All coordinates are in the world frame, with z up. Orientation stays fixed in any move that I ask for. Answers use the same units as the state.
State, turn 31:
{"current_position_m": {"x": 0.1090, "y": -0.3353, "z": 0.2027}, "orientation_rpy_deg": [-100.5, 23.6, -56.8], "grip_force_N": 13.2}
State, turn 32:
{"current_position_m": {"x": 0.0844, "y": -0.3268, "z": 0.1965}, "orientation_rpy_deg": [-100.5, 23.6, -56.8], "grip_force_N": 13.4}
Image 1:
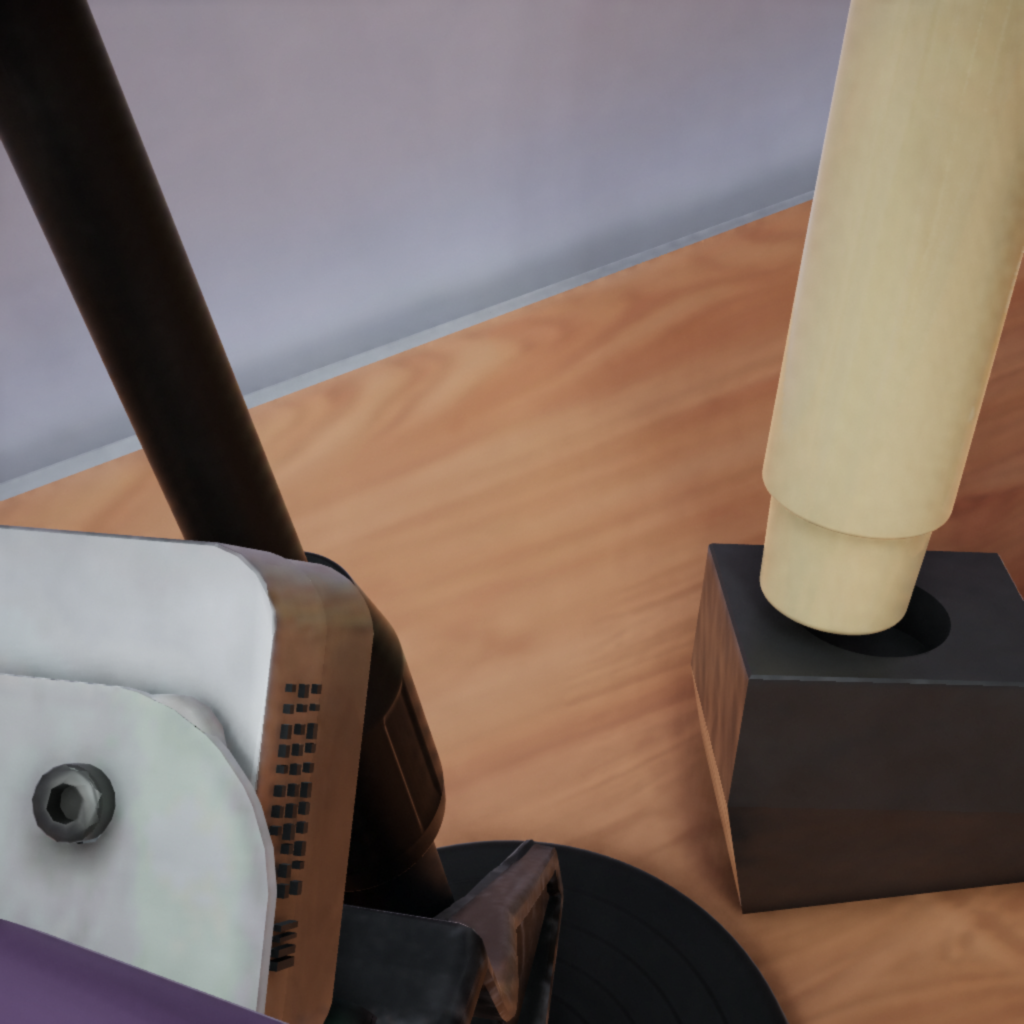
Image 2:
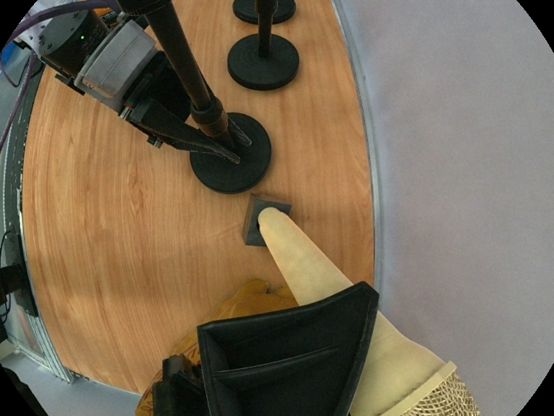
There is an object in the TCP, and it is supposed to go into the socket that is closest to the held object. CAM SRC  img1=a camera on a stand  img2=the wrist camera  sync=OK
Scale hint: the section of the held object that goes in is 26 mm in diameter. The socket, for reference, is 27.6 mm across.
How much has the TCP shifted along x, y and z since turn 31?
{"x": -0.0246, "y": 0.0085, "z": -0.0062}
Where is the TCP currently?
{"x": 0.0844, "y": -0.3268, "z": 0.1965}
